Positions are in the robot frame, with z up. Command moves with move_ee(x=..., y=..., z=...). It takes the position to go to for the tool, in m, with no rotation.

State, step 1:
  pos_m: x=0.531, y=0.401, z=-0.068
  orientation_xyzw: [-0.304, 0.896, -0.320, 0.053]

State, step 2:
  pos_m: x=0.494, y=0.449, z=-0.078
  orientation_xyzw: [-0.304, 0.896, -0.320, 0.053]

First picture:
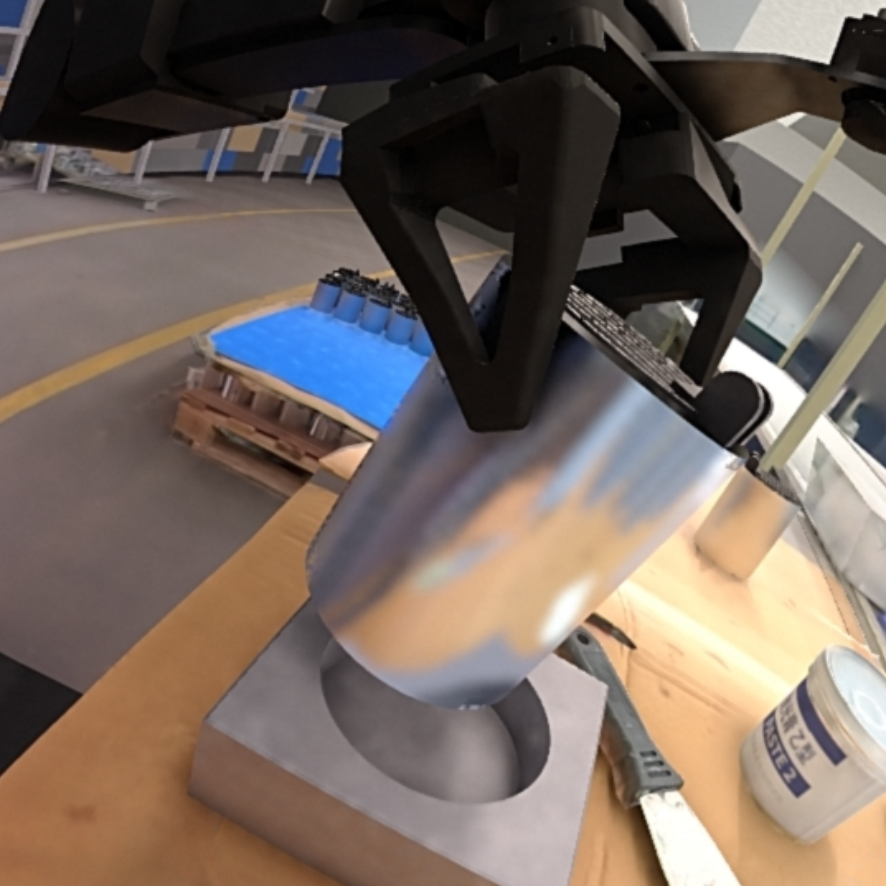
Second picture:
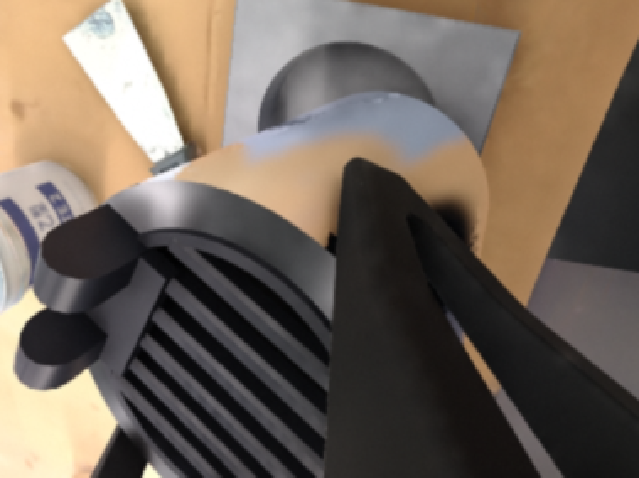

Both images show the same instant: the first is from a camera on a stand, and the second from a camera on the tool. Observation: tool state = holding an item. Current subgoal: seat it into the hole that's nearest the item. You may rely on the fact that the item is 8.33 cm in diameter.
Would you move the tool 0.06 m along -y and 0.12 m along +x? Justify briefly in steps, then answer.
Now at x=0.494, y=0.449, z=-0.078
Move by x=0.120, y=-0.060, z=0.000
x: 0.494 + 0.120 = 0.614
y: 0.449 - 0.060 = 0.389
z: -0.078 + 0.000 = -0.078
Final answer: move_ee(x=0.614, y=0.389, z=-0.078)
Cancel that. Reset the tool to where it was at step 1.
move_ee(x=0.531, y=0.401, z=-0.068)
